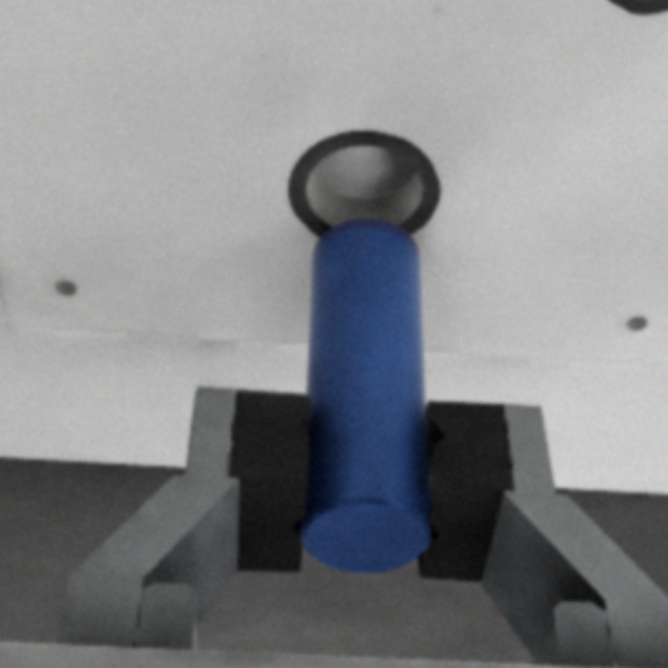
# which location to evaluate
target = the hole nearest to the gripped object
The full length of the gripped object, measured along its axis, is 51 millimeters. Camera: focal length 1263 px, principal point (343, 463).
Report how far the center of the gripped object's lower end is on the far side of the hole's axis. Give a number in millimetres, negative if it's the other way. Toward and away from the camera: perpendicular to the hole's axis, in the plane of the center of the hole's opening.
+9.9
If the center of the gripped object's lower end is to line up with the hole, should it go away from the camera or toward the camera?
toward
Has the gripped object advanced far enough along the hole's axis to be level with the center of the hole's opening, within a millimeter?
no
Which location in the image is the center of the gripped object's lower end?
(366, 257)
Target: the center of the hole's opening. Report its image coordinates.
(364, 192)
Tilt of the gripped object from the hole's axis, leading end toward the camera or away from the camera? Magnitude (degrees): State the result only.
1 degree away
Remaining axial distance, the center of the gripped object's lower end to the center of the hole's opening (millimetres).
3.0 mm
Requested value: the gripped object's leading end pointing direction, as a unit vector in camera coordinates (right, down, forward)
[0.01, -0.79, 0.62]
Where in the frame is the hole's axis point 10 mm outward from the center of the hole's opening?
(363, 241)
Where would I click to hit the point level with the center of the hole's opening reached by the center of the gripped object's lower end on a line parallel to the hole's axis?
(366, 243)
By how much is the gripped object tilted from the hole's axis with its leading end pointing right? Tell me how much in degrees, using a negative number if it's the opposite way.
0
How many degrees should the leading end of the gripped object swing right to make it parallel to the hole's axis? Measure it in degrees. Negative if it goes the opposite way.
0
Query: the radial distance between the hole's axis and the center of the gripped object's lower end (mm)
9.9
